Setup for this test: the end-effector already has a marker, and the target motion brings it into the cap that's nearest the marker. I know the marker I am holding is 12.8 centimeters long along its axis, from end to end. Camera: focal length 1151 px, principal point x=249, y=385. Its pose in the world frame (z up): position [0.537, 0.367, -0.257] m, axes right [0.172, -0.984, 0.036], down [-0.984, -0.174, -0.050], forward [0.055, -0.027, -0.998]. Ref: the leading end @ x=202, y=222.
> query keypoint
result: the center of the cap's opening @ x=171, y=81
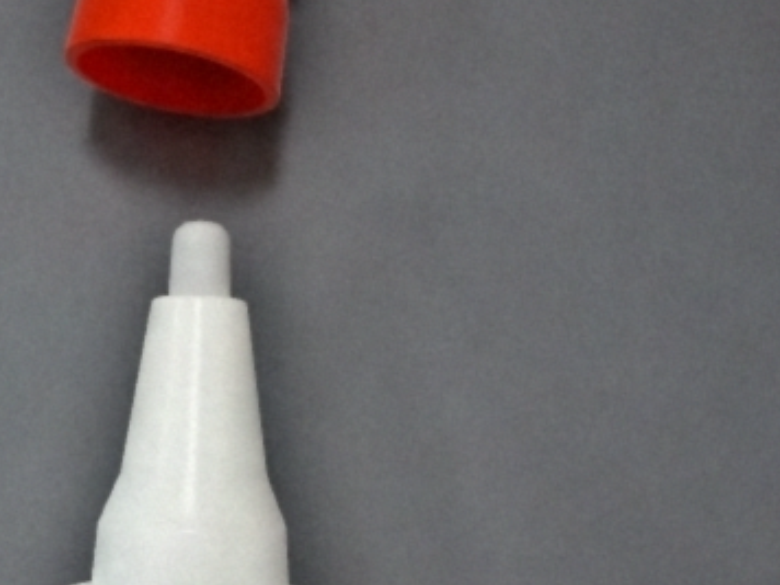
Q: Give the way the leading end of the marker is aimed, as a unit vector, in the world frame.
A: [0.99, 0.14, 0.00]
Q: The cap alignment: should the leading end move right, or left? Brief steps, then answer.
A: Leading end at x=202, y=222, cap at x=171, y=81
Gap along the axis ≈ 9.5 mm
Pushed straight in, it lands at x=227, y=79
Its miss has a component of 54.6 px right
Scale that way ≈ 15.33 px/mm
Offset = 54.6 / 15.33 = 3.6 mm
So: Left
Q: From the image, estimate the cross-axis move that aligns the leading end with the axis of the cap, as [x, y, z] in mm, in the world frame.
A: [0.0, 3.7, -2.6]
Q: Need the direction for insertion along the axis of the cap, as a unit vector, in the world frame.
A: [1.00, 0.00, 0.00]
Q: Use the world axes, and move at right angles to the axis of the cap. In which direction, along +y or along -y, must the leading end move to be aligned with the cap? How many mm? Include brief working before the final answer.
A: Move right ≈ -3.6 mm, along [0.00, -1.00, -0.06]
Move farther from the camera ≈ 2.8 mm, along [0.00, 0.06, -1.00]
y: -3.6 × -1.0 + 2.8 × 0.06 = 3.8 mm
So: +y, 3.8 mm
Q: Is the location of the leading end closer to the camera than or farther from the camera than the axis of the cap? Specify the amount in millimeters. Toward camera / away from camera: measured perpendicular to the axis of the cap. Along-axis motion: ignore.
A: Closer, 2.8 mm
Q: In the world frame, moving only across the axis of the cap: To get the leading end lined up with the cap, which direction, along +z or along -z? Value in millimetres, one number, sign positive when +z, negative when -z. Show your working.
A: Move right ≈ -3.6 mm, along [0.00, -1.00, -0.06]
Move farther from the camera ≈ 2.8 mm, along [0.00, 0.06, -1.00]
z: -3.6 × -0.06 + 2.8 × -1.0 = -2.6 mm
So: -2.6
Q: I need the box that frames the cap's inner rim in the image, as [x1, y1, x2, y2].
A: [76, 44, 266, 114]
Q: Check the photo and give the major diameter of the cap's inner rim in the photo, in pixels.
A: 193 px
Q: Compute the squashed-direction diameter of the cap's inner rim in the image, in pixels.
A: 58 px
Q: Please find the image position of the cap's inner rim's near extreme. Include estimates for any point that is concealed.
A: x=175, y=50
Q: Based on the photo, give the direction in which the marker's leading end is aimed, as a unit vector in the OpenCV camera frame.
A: [0.03, -1.00, 0.05]
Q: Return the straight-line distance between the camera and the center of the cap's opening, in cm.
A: 7.9 cm
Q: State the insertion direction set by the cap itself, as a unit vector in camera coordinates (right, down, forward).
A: [0.17, -0.98, 0.06]
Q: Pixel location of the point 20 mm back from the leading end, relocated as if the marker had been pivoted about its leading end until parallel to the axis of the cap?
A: x=146, y=532
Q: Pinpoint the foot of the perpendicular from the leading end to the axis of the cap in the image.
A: x=146, y=220
